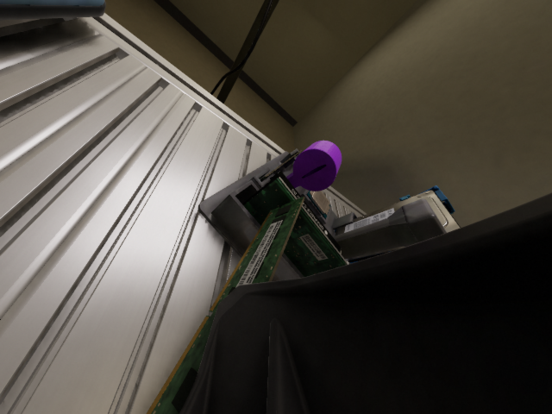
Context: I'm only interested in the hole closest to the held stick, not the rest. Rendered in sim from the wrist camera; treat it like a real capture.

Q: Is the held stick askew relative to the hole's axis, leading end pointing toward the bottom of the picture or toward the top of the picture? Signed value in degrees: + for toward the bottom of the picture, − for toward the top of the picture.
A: -6
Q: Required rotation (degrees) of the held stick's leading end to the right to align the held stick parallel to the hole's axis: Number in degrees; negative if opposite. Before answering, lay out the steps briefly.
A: Leading end at (286, 204)
50 mm back along its center line: (253, 267)
If it were straight, that would be at (245, 257)
The difference has a component of 7.1 px to the right
At about 1.95 px/mm, that's 7.1 / 1.95 = 3.6 mm
Its back end leans asin(3.6 / 50) = 4° that way, so its leading end points to the left
Answer: 4
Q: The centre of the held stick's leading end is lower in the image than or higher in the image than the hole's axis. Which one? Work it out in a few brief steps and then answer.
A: Leading end at (286, 204), hole at (313, 171)
Gap along the axis ≈ 89.5 mm
Pushed straight in, it lands at (316, 165)
Its miss has a component of 6.1 px toward the top of the picture
Scale that way ≈ 0.86 px/mm
Offset = 6.1 / 0.86 = 7.1 mm
Answer: higher
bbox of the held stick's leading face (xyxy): [270, 196, 305, 212]
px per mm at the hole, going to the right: 0.9
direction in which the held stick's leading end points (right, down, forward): [0.36, -0.60, 0.71]
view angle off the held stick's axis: 42°
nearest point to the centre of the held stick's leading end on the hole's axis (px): (282, 212)
